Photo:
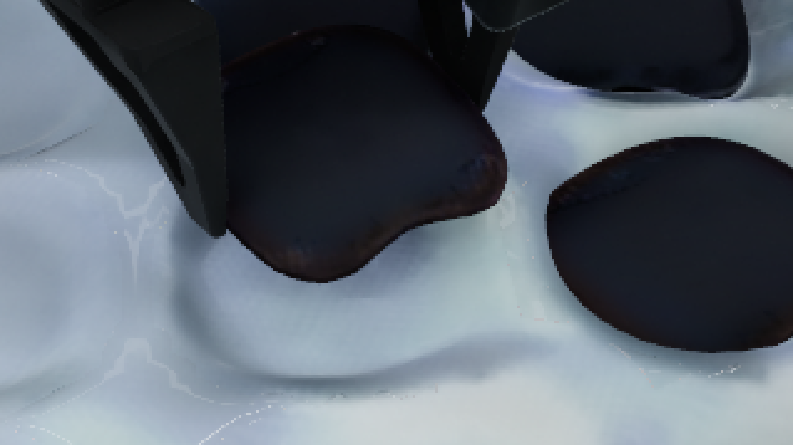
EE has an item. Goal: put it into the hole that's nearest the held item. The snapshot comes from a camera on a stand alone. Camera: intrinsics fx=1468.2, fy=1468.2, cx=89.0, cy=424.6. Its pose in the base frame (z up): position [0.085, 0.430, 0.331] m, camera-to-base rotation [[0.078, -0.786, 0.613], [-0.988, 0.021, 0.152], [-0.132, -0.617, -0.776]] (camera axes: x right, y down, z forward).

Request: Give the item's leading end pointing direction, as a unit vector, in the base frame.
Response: [0.13, 0.09, -0.99]

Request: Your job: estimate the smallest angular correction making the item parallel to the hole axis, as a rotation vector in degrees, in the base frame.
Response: [-5, 7, 0]

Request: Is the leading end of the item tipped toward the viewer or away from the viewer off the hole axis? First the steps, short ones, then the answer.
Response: If it were straight, the item would be seen about 49° from end-on
It's seen about 42° from end-on
Its tail end leans 49 - 42 = 7° toward the viewer, so its leading end points away from the viewer
=> Away

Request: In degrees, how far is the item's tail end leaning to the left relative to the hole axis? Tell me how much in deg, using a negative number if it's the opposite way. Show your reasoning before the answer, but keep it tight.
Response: Leading end at (338, 150)
10 mm back along its center line: (342, 123)
If it were straight, that would be at (338, 120)
The difference has a component of 3.7 px to the right
At about 3.98 px/mm, that's 3.7 / 3.98 = 0.9 mm
Its tail end leans asin(0.9 / 10) = 5° that way, so its leading end points to the left
=> -5

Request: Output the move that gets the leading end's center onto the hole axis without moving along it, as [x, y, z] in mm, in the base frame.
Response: [-18.0, 7.7, 0.0]

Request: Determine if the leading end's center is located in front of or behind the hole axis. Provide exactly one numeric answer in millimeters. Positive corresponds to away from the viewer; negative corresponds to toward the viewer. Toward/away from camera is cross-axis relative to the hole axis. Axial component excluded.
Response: +18.1

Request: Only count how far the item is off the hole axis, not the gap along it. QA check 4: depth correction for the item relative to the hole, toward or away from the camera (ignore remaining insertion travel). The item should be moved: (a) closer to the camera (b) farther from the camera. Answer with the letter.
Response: a

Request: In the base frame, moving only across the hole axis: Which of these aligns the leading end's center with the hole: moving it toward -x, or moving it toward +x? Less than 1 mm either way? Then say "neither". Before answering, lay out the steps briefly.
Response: Move to the right ≈ -7.5 mm, along [-0.01, -1.00, 0.00]
Move away from the viewer ≈ -18.1 mm, along [1.00, -0.01, 0.00]
x: -7.5 × -0.01 + -18.1 × 1.0 = -18.0 mm
=> -x

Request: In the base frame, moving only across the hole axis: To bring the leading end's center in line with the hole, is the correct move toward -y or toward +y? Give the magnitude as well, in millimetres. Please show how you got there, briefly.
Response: Move to the right ≈ -7.5 mm, along [-0.01, -1.00, 0.00]
Move away from the viewer ≈ -18.1 mm, along [1.00, -0.01, 0.00]
y: -7.5 × -1.0 + -18.1 × -0.01 = 7.7 mm
=> +y, 7.7 mm

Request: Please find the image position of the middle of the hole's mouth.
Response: (310, 258)

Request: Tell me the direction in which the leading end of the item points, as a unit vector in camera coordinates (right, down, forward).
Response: [0.05, 0.51, 0.86]

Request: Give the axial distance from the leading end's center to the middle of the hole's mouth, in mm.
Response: 21.1 mm

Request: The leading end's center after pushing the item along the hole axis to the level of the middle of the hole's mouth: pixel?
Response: (338, 209)
